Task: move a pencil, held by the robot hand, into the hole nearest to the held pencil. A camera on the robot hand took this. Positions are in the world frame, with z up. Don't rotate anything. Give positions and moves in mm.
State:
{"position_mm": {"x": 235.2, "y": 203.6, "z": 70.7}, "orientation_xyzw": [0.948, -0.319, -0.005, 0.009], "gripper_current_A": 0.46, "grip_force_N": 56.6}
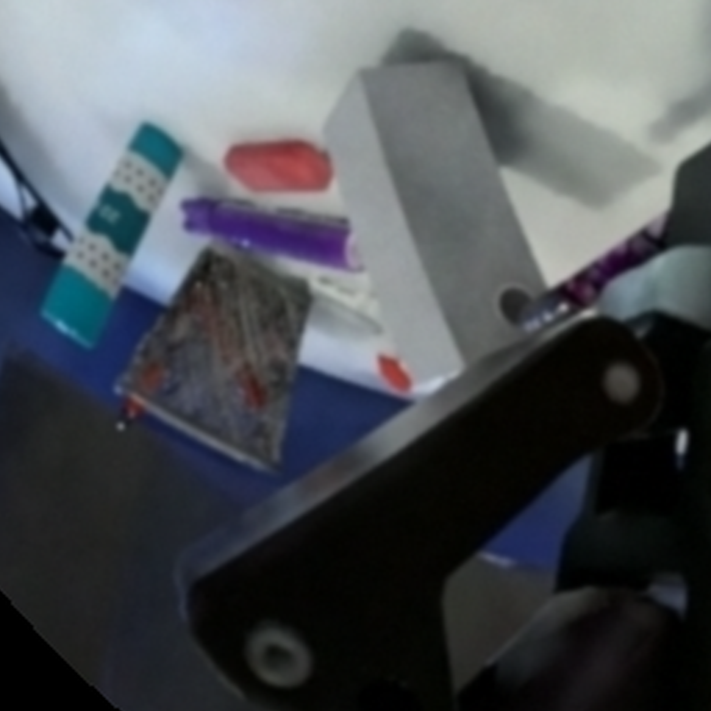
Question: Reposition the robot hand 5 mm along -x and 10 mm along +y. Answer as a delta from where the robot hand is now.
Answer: {"x": -5.0, "y": 10.0, "z": 0.0}
